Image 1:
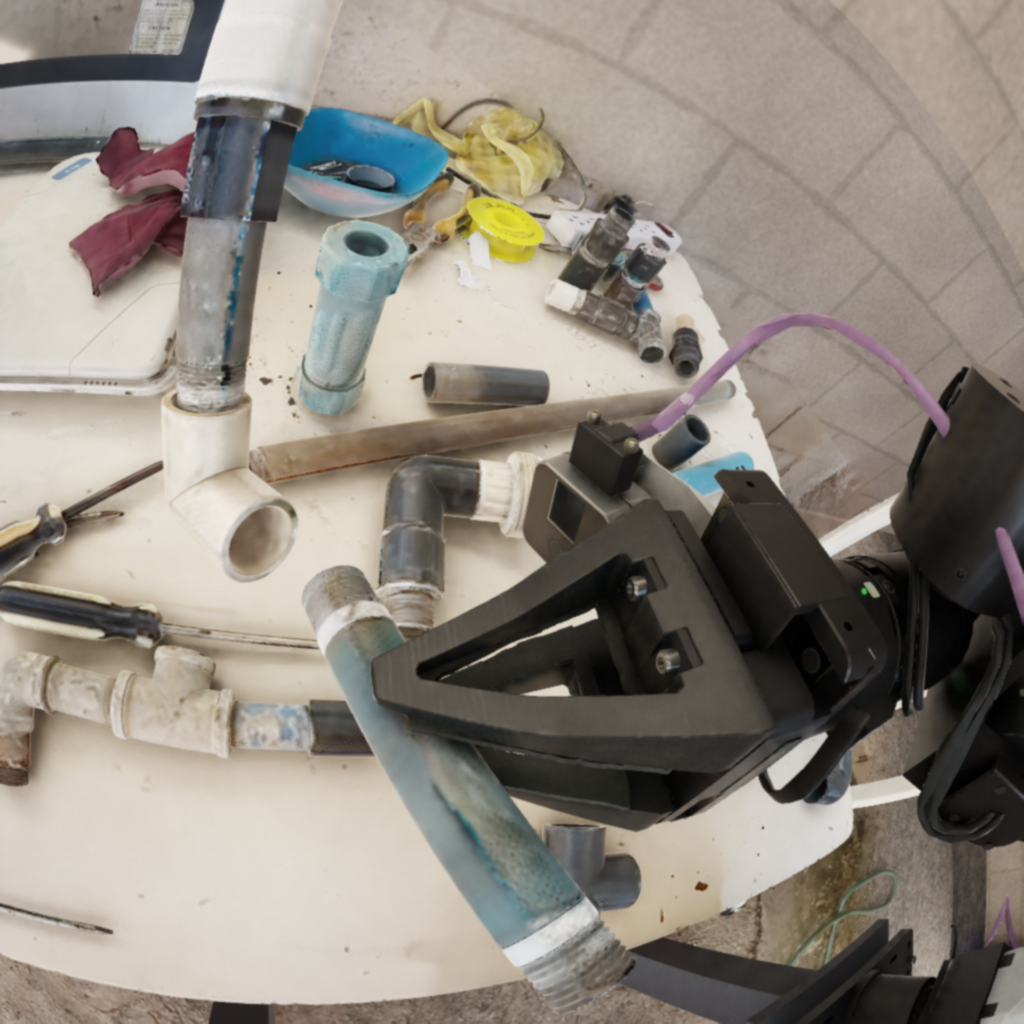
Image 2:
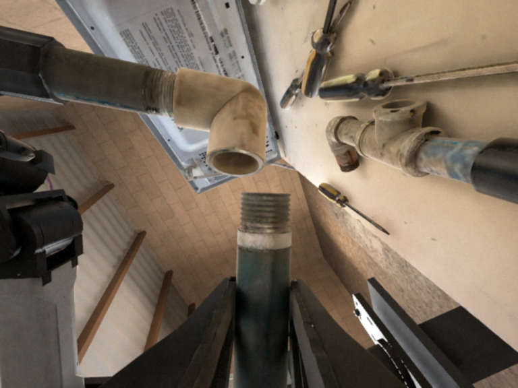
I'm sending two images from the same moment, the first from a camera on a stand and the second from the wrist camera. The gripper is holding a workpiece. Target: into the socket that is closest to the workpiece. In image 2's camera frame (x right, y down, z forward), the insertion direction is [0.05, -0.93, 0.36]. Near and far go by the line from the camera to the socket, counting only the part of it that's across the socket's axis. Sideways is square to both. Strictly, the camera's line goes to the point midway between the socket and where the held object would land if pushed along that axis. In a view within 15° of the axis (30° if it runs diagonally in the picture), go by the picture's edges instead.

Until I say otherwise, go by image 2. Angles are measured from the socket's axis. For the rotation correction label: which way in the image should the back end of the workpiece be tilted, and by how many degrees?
Left, 2°
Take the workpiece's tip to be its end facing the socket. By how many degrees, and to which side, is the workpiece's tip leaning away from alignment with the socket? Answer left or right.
2 degrees, left
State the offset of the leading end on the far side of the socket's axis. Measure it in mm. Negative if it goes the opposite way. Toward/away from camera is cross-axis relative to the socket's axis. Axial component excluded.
-11.1
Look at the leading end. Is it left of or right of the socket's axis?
Right
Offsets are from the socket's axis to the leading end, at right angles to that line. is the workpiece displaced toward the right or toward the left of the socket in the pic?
toward the right
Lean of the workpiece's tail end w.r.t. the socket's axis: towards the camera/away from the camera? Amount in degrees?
Away, 21°
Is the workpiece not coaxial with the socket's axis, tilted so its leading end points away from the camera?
No
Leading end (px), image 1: [333, 590]
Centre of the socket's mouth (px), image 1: [261, 541]
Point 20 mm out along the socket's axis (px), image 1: [305, 580]
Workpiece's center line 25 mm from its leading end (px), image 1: [369, 657]
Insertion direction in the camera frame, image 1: [-0.82, -0.46, 0.35]
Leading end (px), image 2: [265, 193]
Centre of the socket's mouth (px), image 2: [235, 164]
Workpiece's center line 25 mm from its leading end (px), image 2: [263, 256]
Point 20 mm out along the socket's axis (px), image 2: [231, 205]
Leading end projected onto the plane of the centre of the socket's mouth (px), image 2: [267, 154]
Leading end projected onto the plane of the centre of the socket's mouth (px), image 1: [295, 559]
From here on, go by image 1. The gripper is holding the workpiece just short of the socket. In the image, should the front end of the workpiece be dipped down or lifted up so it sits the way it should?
down
